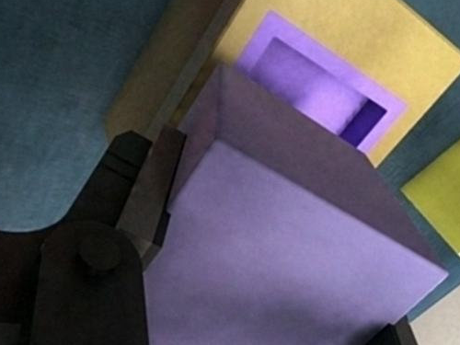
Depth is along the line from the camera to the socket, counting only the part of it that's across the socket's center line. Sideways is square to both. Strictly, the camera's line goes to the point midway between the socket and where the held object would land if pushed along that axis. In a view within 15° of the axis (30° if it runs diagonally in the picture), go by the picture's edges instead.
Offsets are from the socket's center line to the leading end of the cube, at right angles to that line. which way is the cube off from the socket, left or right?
left
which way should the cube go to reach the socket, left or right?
right
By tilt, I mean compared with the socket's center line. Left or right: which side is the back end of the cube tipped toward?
Left
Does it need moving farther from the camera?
Yes.
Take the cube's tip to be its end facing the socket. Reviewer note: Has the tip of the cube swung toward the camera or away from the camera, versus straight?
The tip has swung 9° away from the camera.
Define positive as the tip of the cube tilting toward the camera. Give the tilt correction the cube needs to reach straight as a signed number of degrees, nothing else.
9
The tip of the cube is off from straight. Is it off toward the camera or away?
away
